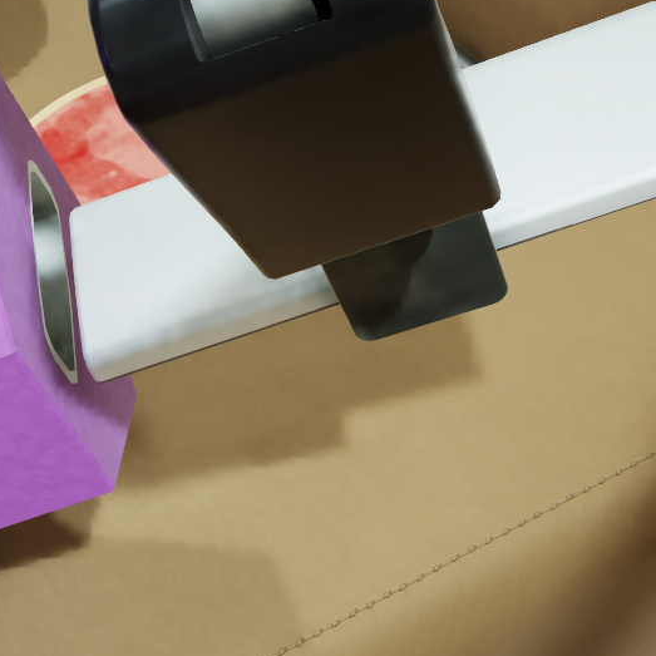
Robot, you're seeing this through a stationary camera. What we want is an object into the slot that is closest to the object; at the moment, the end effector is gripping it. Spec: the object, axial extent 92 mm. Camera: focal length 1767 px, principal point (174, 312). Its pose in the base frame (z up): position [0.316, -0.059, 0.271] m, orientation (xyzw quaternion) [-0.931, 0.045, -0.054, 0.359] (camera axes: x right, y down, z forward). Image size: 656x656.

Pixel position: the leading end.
(81, 295)
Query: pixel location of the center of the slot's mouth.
(52, 268)
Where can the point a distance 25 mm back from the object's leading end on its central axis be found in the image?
(240, 240)
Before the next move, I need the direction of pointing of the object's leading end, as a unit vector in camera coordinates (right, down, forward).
[-0.93, 0.32, 0.20]
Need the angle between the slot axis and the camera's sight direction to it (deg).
76
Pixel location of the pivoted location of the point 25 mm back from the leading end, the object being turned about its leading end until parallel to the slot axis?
(240, 238)
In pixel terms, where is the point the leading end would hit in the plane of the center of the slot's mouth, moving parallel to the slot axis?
(48, 307)
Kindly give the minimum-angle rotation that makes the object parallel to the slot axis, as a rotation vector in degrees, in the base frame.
[0, 0, 1]
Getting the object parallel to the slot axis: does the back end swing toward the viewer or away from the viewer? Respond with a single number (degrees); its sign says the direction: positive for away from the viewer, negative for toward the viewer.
1
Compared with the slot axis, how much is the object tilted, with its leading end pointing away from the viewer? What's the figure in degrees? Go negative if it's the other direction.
1
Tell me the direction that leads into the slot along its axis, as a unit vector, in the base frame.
[-0.91, 0.00, -0.42]
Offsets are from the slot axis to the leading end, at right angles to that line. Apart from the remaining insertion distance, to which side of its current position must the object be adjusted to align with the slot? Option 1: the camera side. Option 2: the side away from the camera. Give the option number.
2
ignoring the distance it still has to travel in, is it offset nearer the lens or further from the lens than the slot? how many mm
nearer the lens, 10.3 mm
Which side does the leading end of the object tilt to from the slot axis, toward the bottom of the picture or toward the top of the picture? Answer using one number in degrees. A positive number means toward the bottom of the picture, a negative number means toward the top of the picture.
0
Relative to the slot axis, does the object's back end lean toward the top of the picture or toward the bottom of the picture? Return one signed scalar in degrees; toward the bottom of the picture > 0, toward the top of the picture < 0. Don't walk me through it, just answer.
0
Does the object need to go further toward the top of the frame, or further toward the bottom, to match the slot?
Further toward the top
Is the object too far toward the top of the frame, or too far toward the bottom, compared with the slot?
Too far toward the bottom
